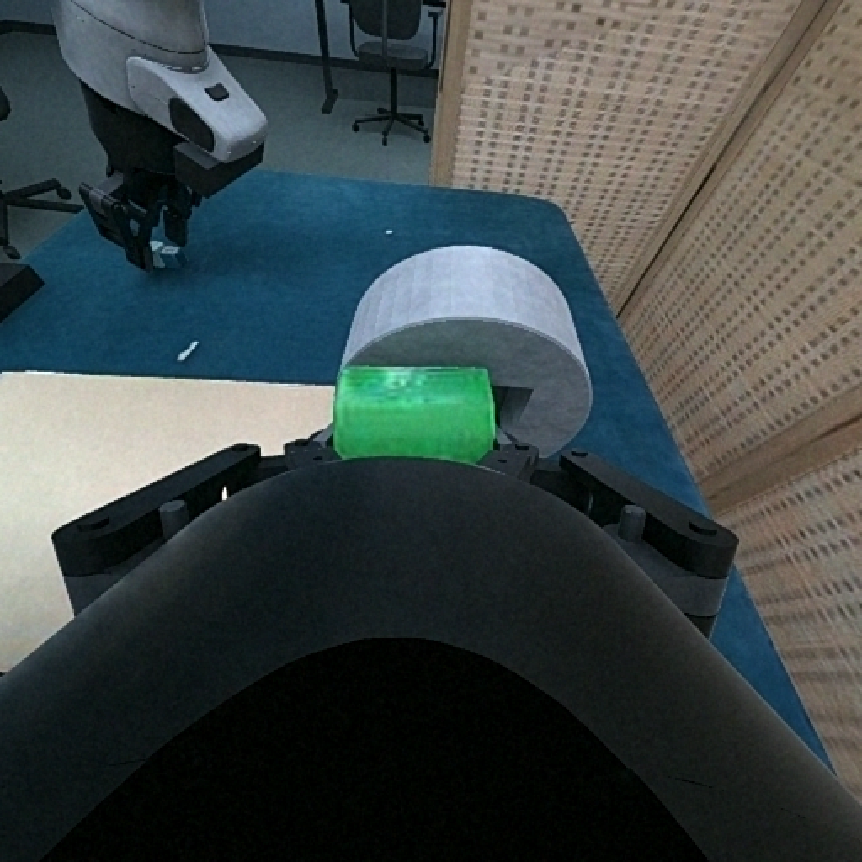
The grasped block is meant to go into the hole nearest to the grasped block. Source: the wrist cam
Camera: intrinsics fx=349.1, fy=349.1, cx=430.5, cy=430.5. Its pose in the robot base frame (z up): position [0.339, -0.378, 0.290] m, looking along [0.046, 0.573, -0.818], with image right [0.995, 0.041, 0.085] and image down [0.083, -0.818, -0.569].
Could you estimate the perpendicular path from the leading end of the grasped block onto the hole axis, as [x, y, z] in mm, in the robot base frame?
[24.1, -0.1, -13.7]
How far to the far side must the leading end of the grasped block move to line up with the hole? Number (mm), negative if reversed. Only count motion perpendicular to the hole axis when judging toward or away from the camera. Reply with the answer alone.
+15.5
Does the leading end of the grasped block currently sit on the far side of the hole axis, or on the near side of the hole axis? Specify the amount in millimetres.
15.5 mm to the near side
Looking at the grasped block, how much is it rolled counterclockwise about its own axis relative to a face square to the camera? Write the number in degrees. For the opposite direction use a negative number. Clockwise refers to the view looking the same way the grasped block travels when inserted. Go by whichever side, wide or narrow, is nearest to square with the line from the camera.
+1
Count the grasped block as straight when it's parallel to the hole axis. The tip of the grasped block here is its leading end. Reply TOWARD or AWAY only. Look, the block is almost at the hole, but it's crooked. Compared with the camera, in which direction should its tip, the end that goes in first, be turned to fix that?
TOWARD
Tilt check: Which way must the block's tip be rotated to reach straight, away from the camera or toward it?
The tip must be rotated 9° toward the camera.
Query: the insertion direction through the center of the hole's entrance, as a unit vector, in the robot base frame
[0.00, 1.00, 0.00]
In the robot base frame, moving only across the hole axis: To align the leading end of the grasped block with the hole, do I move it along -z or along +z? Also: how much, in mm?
13.7 mm -z
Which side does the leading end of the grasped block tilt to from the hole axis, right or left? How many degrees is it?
4° left
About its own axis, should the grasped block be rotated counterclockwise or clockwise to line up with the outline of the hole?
clockwise
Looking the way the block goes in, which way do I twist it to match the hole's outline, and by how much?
Clockwise, 3°
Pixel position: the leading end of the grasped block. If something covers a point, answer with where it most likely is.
(415, 416)
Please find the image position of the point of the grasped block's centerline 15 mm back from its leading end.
(415, 439)
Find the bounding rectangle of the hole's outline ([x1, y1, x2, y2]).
[401, 376, 534, 454]
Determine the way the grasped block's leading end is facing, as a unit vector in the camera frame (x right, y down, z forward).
[-0.02, -0.72, 0.70]
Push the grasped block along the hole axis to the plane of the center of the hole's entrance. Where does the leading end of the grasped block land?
(416, 400)
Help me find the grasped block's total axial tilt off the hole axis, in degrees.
10
